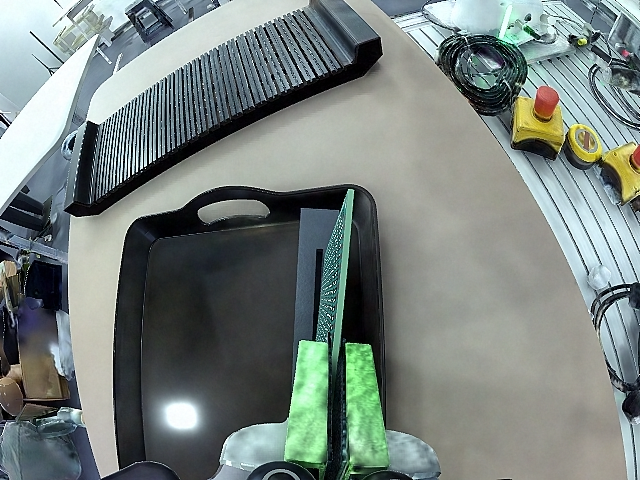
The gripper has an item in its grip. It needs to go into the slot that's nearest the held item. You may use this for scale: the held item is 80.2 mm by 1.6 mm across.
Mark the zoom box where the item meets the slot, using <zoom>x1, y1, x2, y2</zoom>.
<zoom>200, 180, 440, 420</zoom>
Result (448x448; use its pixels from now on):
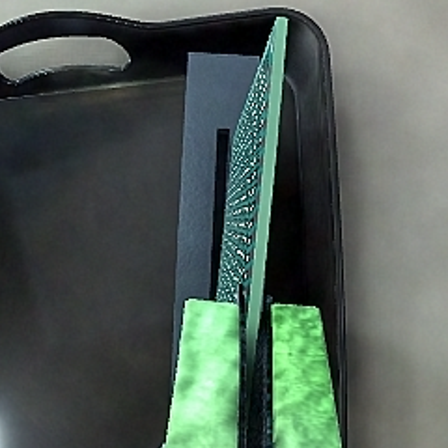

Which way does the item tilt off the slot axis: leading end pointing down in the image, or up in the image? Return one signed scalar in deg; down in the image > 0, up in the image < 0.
-0.7

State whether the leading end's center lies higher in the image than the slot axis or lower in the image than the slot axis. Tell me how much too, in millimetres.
2.5 mm lower

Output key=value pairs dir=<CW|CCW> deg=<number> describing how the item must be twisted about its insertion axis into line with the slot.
dir=CCW deg=3.4

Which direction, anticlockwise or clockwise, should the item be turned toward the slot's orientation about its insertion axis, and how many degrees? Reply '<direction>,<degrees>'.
anticlockwise,3.4

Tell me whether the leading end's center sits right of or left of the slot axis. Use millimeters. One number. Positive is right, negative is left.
1.5

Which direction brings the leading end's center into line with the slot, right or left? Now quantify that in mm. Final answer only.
1.5 mm left

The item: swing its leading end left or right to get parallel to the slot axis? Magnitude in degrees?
0.9° left

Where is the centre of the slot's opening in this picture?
(218, 249)

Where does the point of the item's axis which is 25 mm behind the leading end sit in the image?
(225, 262)

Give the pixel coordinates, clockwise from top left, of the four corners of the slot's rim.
(217, 128), (230, 128), (219, 369), (206, 369)

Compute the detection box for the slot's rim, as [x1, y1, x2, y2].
[206, 128, 230, 369]

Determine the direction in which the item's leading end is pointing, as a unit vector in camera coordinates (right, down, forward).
[-0.04, 0.19, 0.98]

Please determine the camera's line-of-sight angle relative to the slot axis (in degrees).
3.1

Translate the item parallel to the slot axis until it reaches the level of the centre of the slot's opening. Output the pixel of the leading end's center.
(222, 256)
